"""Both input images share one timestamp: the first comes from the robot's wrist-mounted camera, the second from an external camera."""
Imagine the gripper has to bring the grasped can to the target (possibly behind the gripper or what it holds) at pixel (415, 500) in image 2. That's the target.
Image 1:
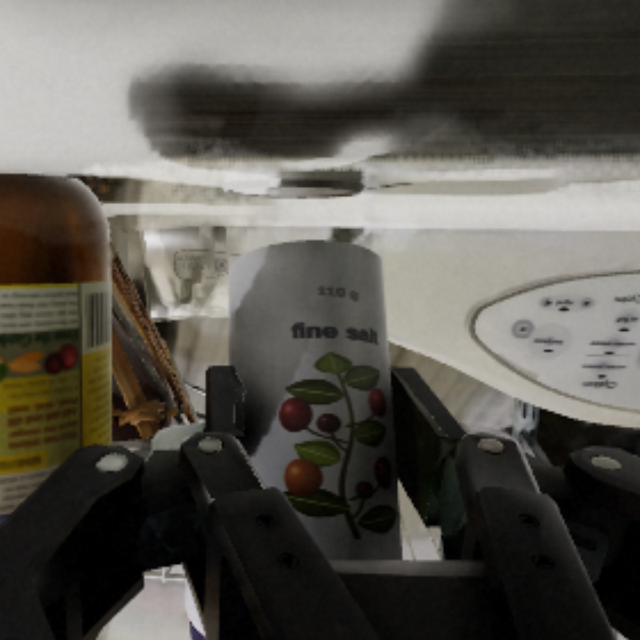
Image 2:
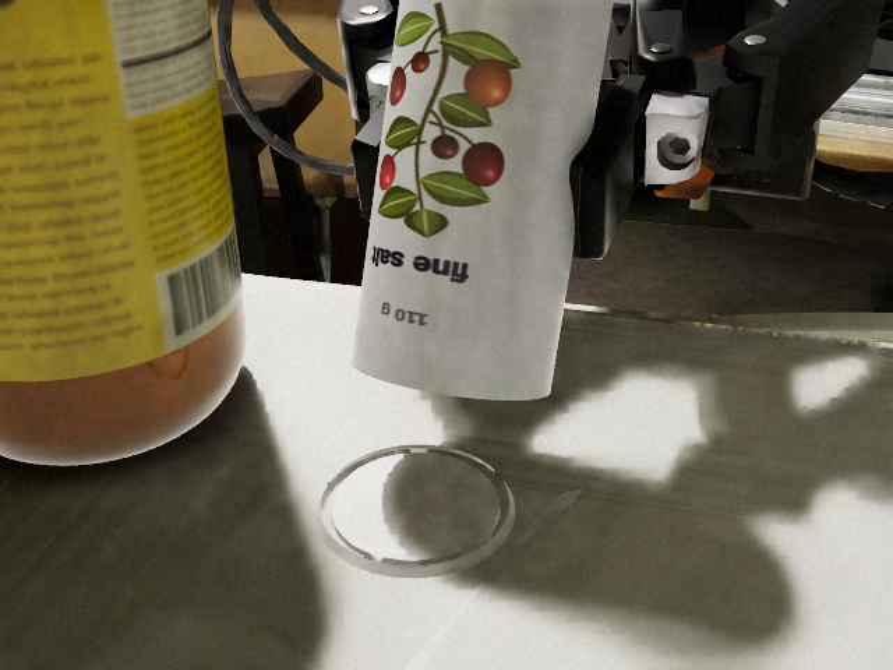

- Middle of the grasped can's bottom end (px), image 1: (304, 270)
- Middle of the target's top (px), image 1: (292, 192)
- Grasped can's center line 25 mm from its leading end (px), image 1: (307, 362)
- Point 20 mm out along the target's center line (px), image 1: (289, 263)
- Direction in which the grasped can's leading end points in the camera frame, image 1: [0.00, -0.97, 0.26]
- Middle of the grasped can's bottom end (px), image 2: (450, 375)
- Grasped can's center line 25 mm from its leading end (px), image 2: (469, 253)
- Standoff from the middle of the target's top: 21.7 mm
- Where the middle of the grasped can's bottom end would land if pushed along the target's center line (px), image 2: (451, 462)
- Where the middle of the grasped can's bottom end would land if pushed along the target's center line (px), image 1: (308, 187)

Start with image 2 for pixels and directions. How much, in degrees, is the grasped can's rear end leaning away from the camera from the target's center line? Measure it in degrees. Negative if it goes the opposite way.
21.0

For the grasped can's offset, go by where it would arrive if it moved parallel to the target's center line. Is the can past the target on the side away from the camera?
Yes

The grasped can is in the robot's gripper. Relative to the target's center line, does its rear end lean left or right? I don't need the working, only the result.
Right

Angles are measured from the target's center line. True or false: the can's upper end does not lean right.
false
